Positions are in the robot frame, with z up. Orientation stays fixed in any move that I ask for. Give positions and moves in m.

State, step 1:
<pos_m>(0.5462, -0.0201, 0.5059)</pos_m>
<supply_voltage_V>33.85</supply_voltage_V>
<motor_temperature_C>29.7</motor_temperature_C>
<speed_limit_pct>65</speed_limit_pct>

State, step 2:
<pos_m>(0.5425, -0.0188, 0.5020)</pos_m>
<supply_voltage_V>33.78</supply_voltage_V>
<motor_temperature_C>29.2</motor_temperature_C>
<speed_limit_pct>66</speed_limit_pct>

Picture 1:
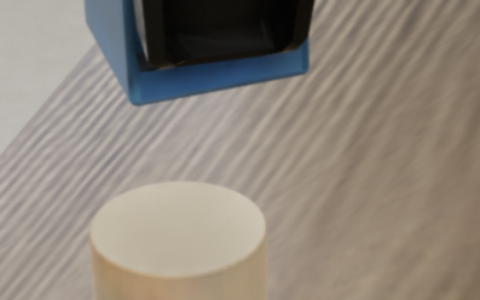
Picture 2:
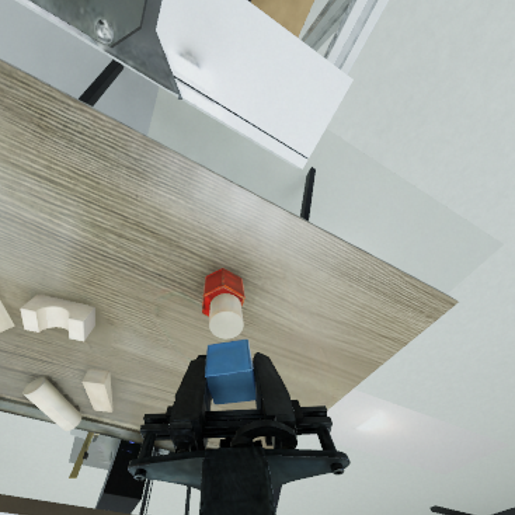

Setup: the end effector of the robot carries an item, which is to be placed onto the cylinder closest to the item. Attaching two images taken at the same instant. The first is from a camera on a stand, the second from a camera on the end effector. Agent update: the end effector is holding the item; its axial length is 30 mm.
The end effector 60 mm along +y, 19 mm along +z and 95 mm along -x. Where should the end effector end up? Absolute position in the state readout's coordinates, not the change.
(0.4475, 0.0412, 0.5210)
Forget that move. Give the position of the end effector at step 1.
(0.5462, -0.0201, 0.5059)
